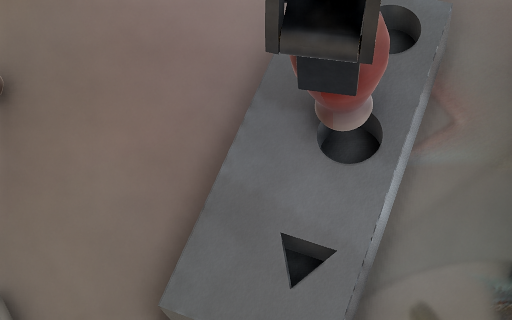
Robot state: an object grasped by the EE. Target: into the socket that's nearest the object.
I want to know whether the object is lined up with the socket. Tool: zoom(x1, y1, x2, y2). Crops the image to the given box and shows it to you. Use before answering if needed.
zoom(280, 30, 450, 200)
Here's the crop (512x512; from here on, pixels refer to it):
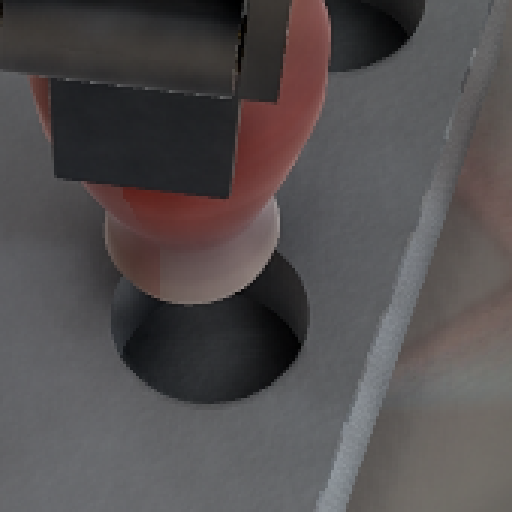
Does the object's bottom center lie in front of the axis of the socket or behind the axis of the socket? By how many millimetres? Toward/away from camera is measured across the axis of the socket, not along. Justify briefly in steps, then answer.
Bottom at [192, 235], socket at [209, 314]
Gap along the axis ≈ 10.5 mm
Pushed straight in, it lands at [194, 268]
Its miss has a component of 46.7 px away from the viewer
Scale that way ≈ 5.27 px/mm
Offset = 46.7 / 5.27 = 8.9 mm
Answer: behind, 8.9 mm
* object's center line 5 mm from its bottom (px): [191, 218]
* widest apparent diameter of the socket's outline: 199 px
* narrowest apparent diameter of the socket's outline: 172 px
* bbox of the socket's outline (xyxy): [110, 229, 309, 403]
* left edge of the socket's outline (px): [109, 320]
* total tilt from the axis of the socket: 1°
